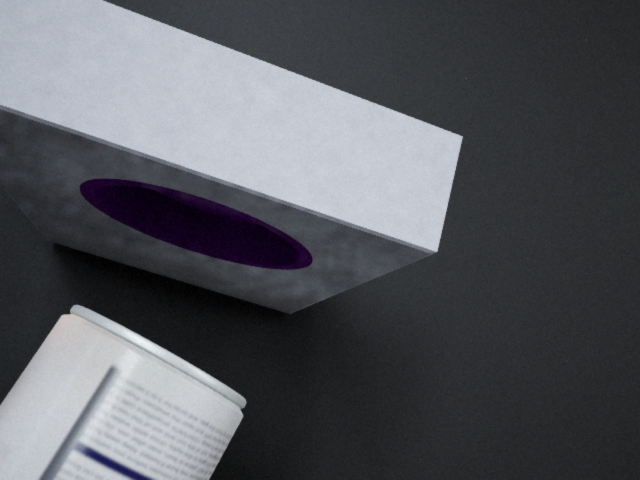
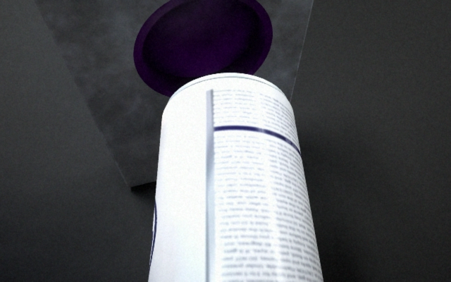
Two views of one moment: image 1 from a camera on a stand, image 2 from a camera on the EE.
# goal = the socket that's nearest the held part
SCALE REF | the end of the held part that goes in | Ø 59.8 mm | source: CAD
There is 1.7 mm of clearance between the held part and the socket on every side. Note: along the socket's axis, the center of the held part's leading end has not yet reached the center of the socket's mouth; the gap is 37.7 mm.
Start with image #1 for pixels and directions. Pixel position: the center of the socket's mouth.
(198, 230)

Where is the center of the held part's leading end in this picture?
(162, 353)

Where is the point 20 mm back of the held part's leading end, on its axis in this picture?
(124, 416)

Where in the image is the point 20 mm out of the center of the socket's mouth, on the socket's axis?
(177, 293)

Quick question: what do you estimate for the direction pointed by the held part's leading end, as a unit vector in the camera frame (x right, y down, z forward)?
[0.46, -0.83, 0.32]

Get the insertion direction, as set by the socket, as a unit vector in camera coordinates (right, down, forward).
[0.26, -0.93, 0.26]

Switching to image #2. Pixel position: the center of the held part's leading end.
(227, 116)

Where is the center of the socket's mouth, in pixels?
(205, 52)

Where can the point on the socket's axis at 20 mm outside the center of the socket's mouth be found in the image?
(215, 80)

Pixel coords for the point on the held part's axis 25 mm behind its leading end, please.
(229, 162)

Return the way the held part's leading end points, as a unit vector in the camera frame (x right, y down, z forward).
[-0.03, -0.82, 0.58]

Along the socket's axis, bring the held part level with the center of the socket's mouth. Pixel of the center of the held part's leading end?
(208, 60)

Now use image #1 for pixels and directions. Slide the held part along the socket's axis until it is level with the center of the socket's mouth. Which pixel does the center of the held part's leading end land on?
(201, 235)

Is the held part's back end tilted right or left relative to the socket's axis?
left

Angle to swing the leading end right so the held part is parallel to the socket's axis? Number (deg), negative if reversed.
-13

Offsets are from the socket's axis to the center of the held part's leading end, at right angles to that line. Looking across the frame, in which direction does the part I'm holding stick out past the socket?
To the right.

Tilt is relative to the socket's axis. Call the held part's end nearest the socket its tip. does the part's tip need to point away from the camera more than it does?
no

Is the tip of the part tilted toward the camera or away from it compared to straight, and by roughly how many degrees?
Away from the camera, 2°

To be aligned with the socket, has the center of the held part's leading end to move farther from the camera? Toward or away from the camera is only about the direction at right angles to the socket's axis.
no

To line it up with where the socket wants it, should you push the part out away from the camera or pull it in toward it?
Pull in

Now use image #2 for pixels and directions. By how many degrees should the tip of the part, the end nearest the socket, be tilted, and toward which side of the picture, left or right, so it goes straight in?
13° to the left

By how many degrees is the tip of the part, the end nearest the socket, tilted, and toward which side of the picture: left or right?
13° to the right
